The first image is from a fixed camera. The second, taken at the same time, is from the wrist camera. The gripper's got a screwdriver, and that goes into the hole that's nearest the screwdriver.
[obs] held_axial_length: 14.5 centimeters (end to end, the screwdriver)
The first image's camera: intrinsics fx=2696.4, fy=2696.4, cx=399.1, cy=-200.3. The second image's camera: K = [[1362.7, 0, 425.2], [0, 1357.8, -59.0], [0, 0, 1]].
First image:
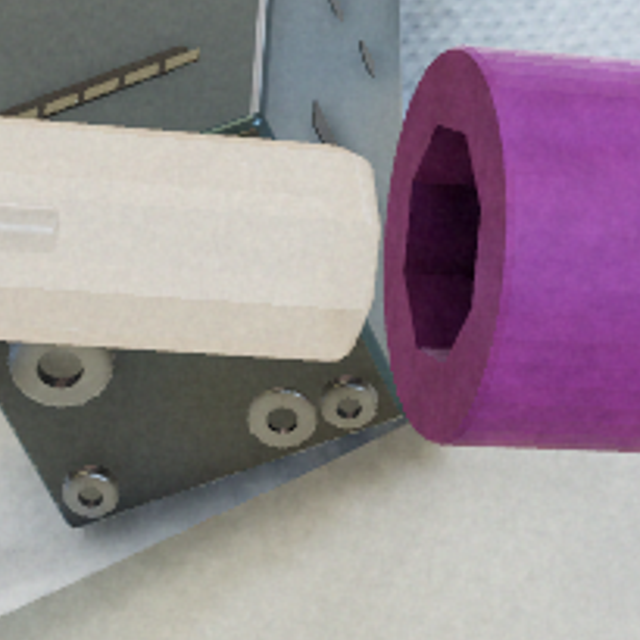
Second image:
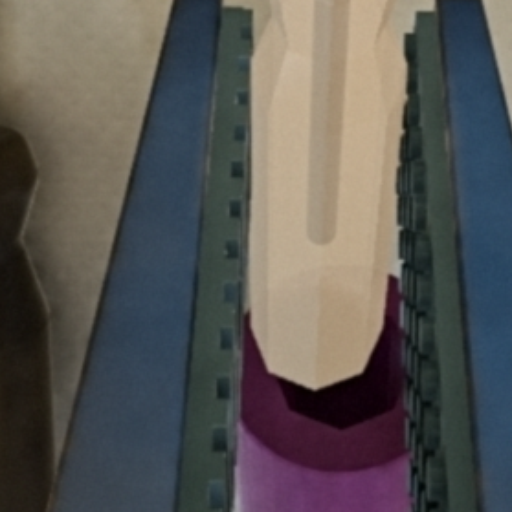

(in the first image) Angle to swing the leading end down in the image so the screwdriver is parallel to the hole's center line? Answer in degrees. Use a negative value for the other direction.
-1

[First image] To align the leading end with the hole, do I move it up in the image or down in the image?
up

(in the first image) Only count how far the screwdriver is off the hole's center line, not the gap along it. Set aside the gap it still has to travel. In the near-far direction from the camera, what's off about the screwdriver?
It's too near the camera.

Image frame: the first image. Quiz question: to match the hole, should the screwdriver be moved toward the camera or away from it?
Away from it

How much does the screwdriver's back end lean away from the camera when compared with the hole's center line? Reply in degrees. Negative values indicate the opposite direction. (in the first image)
1

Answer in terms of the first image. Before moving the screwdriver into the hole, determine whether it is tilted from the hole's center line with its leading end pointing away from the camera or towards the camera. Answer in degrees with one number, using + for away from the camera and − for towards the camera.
-1
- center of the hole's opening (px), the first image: [440, 242]
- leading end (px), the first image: [356, 253]
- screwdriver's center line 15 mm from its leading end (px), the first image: [154, 237]
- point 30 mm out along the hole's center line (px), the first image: [42, 217]
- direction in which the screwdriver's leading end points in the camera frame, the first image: [0.96, 0.12, 0.26]
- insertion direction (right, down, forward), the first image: [0.95, 0.10, 0.29]
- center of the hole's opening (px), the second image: [342, 362]
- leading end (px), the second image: [316, 335]
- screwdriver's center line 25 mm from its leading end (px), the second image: [322, 218]
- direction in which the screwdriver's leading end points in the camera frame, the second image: [-0.08, 0.72, 0.69]
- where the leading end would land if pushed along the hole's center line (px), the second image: [316, 365]
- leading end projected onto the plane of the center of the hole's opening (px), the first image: [452, 258]

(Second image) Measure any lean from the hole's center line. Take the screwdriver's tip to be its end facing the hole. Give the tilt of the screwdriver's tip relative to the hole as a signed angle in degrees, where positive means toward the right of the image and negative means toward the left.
-2°
